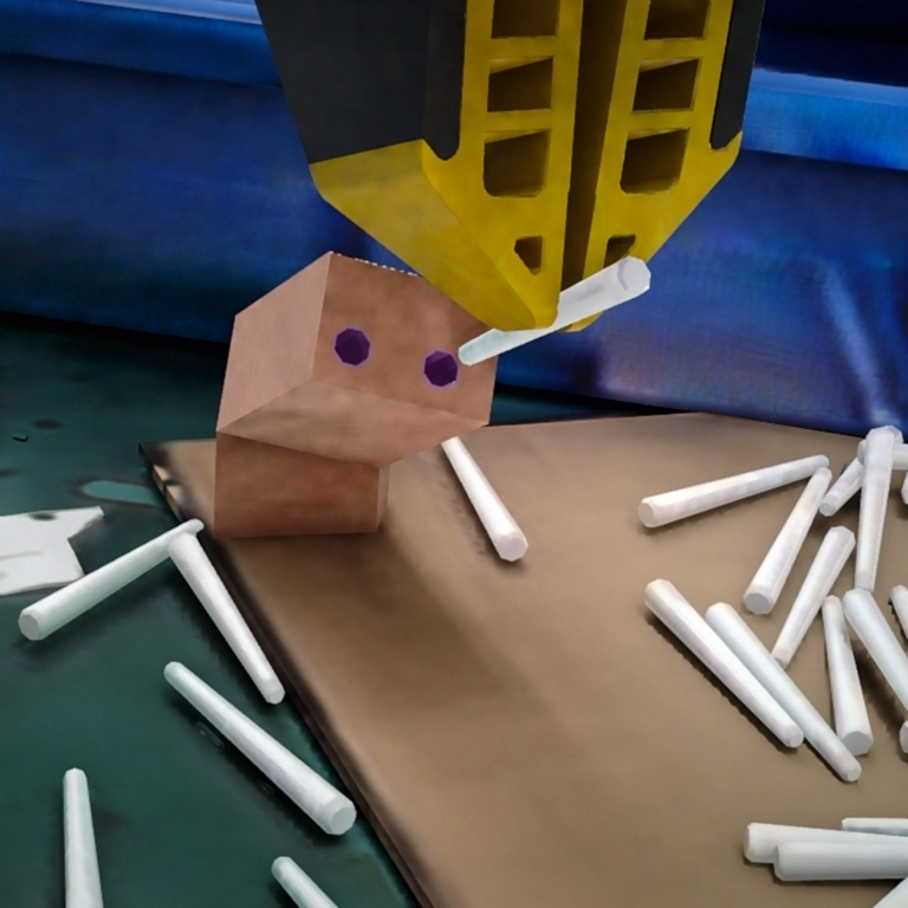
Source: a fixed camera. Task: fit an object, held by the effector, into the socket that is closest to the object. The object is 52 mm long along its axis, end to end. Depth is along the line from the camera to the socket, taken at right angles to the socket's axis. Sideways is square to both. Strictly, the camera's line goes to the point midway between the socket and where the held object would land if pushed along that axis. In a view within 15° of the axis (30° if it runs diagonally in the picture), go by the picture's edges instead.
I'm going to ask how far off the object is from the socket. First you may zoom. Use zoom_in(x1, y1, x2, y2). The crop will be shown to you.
zoom_in(380, 290, 520, 430)
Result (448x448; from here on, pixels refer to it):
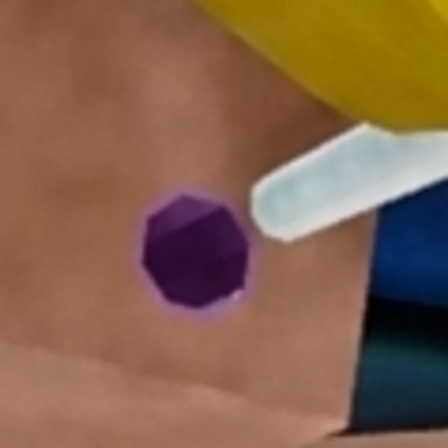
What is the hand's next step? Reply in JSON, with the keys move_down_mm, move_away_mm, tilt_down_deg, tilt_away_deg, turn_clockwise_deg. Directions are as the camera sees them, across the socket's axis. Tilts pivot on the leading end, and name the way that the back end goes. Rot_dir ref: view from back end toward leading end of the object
{"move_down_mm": 0.2, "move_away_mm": -0.5, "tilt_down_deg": 0, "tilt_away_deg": -6, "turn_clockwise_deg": 0}
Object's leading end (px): (272, 211)
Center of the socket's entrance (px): (196, 253)
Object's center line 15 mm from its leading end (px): (417, 142)
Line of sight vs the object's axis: 32 degrees
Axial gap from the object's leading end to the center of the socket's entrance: 9.3 mm
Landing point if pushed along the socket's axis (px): (201, 246)
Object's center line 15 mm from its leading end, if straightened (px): (394, 151)
